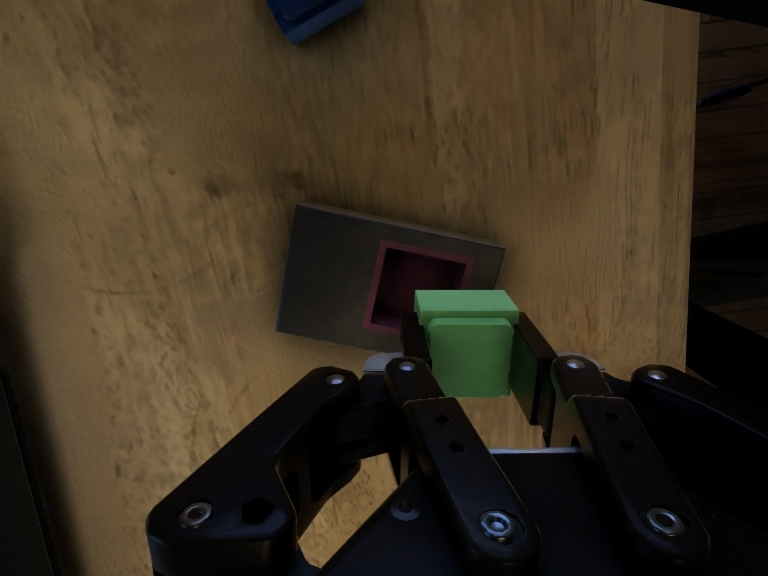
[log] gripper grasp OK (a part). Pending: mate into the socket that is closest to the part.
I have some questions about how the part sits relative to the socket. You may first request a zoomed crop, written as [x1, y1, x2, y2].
[300, 180, 600, 480]
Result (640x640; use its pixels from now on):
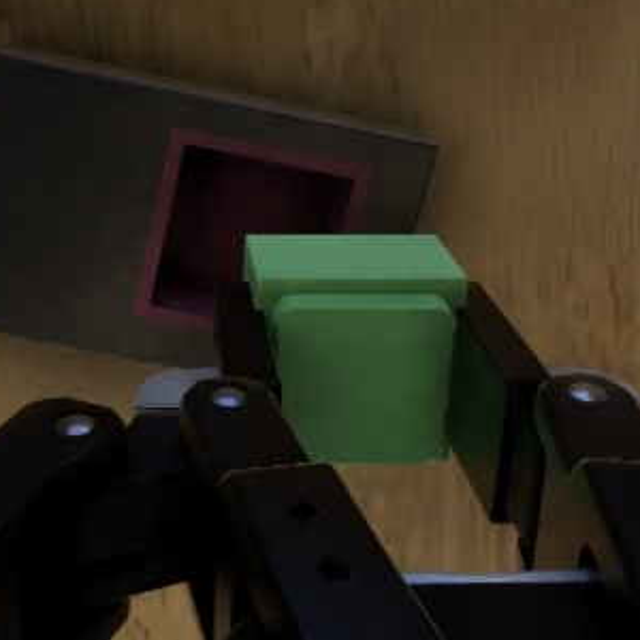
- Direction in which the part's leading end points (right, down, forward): [-0.03, -0.33, 0.94]
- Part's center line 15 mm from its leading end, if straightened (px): (348, 354)

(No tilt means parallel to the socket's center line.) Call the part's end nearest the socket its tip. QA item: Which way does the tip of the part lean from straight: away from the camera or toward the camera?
The tip leans 4° toward the camera.

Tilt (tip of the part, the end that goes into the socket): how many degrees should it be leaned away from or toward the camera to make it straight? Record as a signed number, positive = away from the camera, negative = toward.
4°
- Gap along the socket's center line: 23.0 mm
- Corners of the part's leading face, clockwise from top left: (245, 233), (436, 234), (419, 403), (239, 403)

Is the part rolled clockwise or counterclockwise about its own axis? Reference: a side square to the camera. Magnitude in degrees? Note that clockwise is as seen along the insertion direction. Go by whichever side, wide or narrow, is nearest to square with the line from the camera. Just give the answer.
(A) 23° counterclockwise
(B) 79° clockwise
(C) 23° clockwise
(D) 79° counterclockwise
C

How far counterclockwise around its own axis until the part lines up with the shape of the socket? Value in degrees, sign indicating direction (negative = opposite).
-11
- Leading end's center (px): (335, 321)

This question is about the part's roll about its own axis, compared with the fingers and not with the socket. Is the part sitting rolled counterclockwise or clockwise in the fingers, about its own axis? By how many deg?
1° clockwise
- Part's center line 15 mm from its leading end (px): (350, 360)

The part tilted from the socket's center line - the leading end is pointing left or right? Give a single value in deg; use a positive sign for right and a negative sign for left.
0
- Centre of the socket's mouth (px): (250, 243)

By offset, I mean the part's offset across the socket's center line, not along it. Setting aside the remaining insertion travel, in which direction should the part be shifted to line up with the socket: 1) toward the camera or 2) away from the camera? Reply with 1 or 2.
1

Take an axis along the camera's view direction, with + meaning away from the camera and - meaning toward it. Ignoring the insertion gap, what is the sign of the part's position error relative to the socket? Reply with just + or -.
+
